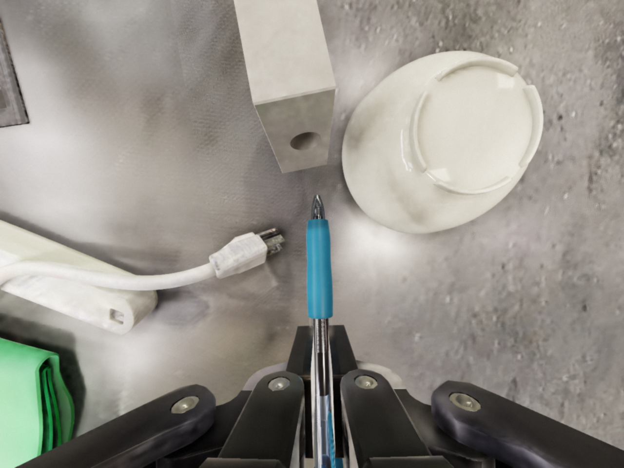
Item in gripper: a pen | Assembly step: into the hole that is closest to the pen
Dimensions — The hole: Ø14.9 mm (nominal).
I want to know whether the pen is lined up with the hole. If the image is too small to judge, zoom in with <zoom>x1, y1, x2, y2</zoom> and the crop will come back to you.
<zoom>220, 120, 410, 310</zoom>
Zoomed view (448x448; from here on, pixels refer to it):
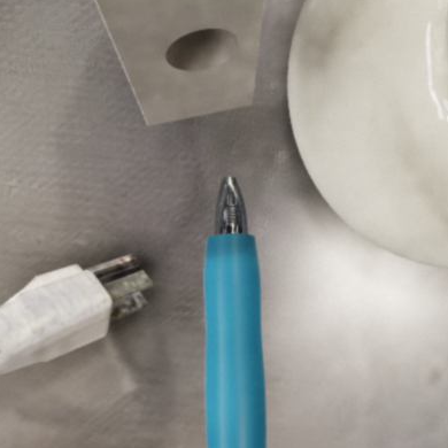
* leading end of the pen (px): [229, 178]
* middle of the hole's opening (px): [202, 51]
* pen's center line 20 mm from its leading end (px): [232, 277]
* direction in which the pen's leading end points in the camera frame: [-0.03, -0.99, 0.16]
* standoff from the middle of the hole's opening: 25.7 mm
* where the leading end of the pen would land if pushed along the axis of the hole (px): [204, 58]
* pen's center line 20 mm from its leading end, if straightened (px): [249, 276]

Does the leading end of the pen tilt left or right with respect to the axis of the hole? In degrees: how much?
10° right

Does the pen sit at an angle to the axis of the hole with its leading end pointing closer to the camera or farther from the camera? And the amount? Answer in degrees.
4° farther

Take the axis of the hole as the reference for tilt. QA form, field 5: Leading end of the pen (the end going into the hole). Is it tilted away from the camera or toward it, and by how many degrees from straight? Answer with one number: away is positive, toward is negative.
4°

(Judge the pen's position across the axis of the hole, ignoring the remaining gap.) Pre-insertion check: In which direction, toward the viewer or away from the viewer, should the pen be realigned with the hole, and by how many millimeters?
Toward the viewer, 3.1 mm

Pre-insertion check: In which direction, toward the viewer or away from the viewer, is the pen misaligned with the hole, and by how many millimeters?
Away from the viewer, 3.1 mm
